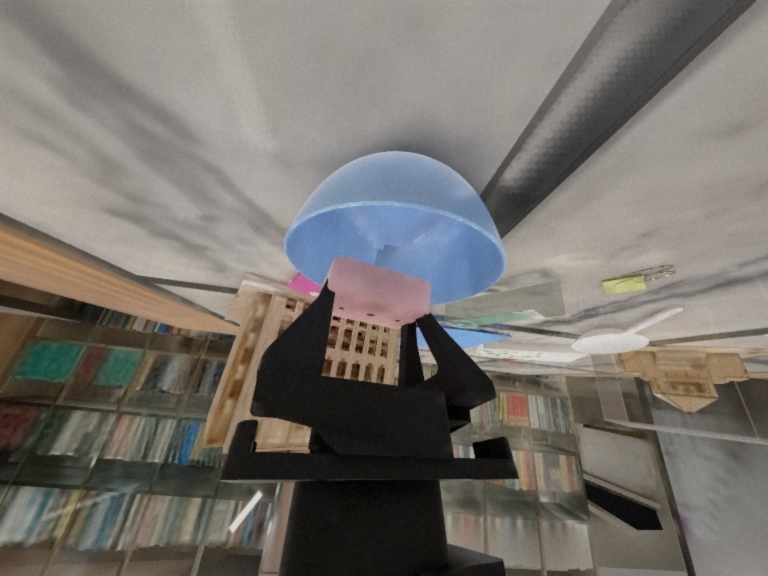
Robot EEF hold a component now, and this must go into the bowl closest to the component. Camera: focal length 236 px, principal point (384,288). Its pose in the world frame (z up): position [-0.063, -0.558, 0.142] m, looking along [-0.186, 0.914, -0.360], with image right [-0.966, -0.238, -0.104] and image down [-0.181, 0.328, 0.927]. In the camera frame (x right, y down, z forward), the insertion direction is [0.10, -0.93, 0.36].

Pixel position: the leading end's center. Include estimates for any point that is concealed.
(374,280)

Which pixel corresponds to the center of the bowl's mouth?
(391,274)

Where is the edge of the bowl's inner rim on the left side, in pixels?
(292,262)

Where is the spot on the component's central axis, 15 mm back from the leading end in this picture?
(372,301)

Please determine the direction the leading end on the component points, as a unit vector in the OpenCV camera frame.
[0.10, -0.90, 0.42]

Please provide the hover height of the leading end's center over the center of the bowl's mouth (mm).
9.7

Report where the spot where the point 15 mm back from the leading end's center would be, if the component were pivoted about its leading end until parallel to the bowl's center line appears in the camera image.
(372,301)

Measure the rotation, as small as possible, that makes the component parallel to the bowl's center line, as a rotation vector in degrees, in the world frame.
[-3, -1, 0]

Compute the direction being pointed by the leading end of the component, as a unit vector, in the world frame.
[-0.01, 0.06, -1.00]

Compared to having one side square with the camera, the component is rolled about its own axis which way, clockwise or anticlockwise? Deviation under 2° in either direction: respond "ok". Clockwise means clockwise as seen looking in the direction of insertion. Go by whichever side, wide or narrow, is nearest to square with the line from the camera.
clockwise

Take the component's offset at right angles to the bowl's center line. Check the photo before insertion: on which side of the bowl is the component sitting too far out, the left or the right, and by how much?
The left, 11.1 mm

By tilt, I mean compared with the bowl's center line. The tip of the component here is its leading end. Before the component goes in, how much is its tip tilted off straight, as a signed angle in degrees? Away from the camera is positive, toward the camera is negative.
+4°

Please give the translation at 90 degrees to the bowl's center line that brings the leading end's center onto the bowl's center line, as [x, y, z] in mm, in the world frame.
[-12.4, 5.2, 0.0]

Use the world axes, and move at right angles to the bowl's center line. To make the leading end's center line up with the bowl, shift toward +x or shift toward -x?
-x

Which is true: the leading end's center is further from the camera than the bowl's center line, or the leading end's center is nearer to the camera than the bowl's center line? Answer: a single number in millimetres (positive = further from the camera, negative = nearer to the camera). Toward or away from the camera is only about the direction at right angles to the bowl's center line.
-7.5

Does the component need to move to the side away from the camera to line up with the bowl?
Yes

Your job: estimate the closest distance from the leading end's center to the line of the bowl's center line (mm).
13.4
